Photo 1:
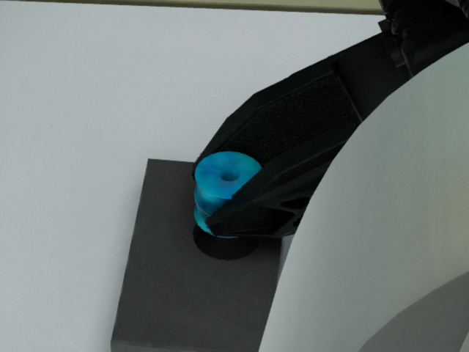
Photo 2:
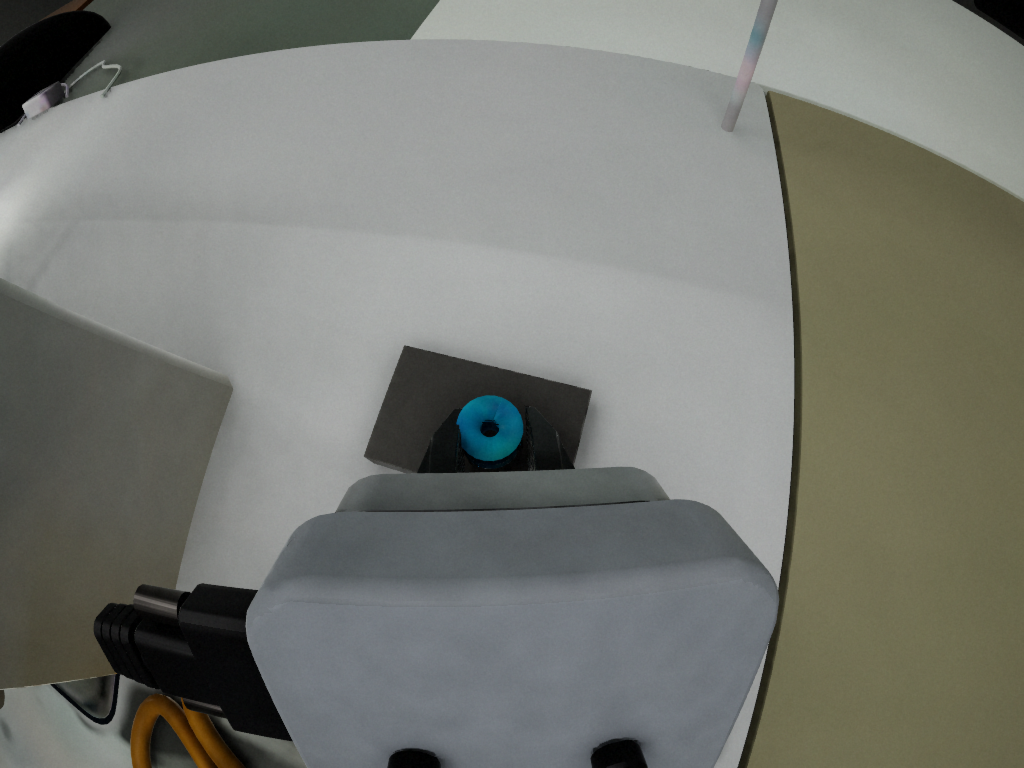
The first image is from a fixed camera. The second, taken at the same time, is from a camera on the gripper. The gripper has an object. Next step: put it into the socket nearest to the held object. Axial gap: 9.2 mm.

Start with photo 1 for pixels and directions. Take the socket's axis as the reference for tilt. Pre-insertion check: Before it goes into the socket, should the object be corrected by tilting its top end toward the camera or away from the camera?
Its top end should be tilted 4.4° toward the camera.
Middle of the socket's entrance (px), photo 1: [227, 233]
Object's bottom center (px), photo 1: [227, 213]
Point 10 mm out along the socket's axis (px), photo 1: [227, 211]
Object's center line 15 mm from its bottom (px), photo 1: [229, 177]
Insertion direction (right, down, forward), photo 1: [0.00, 0.68, 0.73]
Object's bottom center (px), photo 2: [490, 438]
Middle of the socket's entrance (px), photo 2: [493, 444]
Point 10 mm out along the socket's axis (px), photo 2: [490, 437]
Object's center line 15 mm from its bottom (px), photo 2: [489, 428]
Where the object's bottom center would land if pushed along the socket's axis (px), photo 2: [493, 445]
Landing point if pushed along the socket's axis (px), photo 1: [227, 233]
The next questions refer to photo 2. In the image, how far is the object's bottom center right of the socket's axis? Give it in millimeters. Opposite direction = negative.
-0.1
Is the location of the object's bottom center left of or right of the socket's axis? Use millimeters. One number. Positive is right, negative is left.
-0.1
